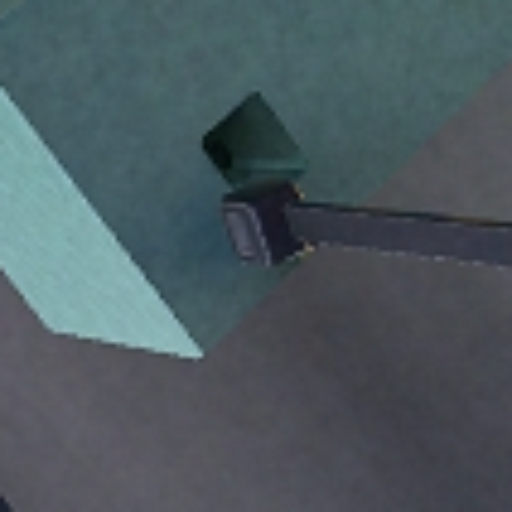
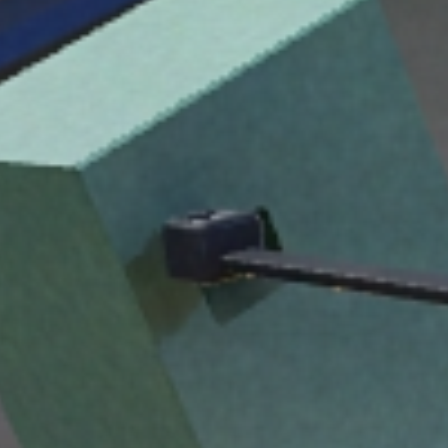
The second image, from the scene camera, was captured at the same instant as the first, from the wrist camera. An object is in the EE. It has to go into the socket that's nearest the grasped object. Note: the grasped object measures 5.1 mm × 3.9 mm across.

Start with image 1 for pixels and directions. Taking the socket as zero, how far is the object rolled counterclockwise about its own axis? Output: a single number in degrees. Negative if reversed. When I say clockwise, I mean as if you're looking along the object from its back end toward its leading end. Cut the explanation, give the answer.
-17
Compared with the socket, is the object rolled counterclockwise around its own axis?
no
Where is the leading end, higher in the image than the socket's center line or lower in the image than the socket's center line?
lower
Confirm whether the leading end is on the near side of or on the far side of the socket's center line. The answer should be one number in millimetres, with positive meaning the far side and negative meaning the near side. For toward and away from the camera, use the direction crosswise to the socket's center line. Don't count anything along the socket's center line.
-0.4
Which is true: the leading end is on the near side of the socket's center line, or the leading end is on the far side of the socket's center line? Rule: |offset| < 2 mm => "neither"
neither
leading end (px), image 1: (247, 220)
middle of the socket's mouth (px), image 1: (255, 154)
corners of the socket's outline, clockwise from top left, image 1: (197, 141), (256, 88), (312, 165), (254, 220)
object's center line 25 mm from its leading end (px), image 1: (442, 242)
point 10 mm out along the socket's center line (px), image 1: (326, 157)
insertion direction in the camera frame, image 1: [-0.55, 0.03, 0.83]
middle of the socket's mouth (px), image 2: (241, 265)
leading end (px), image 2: (191, 242)
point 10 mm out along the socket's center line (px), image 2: (329, 276)
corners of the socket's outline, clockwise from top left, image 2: (185, 253), (264, 203), (295, 278), (218, 329)
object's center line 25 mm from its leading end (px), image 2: (422, 274)
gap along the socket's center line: 0.5 mm
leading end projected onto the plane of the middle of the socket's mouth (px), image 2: (187, 242)
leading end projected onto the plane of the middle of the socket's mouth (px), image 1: (244, 220)
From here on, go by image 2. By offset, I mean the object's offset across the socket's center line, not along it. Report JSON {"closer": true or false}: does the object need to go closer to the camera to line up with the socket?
{"closer": false}
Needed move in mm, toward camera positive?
-4.5 mm
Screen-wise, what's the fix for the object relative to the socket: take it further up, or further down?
Take it further down on the screen.
